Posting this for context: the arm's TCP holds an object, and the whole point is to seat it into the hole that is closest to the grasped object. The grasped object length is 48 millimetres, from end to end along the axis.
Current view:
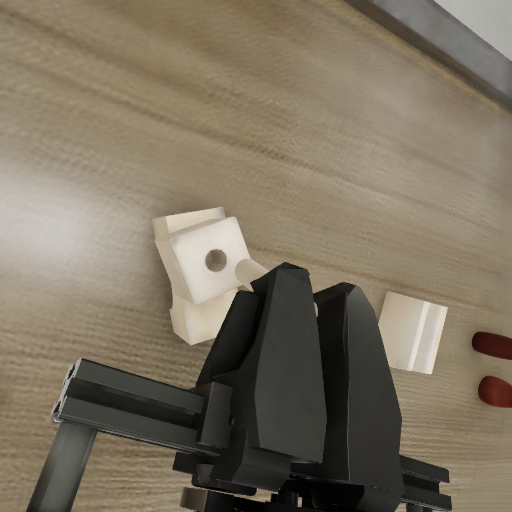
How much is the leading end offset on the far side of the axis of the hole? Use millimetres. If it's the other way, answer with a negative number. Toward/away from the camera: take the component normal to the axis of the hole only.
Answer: 4.5

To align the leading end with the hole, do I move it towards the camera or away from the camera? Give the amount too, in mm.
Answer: 4.5 mm towards

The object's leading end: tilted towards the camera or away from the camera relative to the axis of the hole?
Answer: Away

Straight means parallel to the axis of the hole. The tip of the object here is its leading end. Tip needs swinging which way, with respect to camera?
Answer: Toward the camera.

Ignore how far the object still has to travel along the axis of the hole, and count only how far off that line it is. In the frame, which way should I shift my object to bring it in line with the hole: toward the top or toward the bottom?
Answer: top

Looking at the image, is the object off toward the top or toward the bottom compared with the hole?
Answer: It's off toward the bottom of the image.
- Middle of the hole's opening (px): (216, 260)
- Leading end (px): (246, 270)
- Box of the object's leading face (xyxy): [234, 258, 257, 282]
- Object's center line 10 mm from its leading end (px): (255, 277)
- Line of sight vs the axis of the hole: 21°
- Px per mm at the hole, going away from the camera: 2.3
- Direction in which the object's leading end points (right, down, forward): [-0.34, -0.22, 0.91]
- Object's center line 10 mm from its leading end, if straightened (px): (258, 272)
